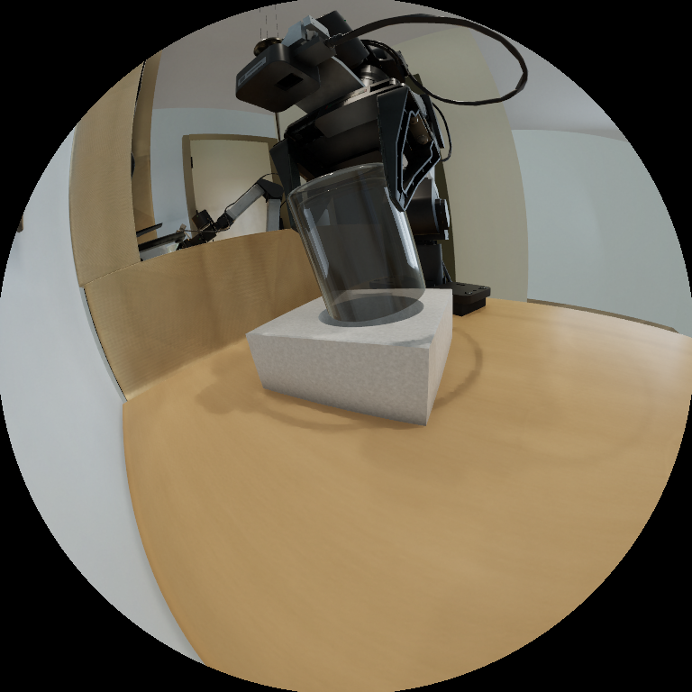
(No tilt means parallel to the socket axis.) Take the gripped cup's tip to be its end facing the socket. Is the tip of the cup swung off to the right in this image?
Yes.
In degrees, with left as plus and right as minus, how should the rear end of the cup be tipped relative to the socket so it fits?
-9°
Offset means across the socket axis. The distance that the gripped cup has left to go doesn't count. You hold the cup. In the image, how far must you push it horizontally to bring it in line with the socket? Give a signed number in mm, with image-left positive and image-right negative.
+4.6 mm
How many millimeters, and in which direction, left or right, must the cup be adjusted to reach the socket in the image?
4.6 mm, left
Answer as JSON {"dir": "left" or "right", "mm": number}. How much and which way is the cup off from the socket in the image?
{"dir": "right", "mm": 4.6}
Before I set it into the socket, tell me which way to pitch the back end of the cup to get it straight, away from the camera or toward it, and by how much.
Away from the camera by 10°
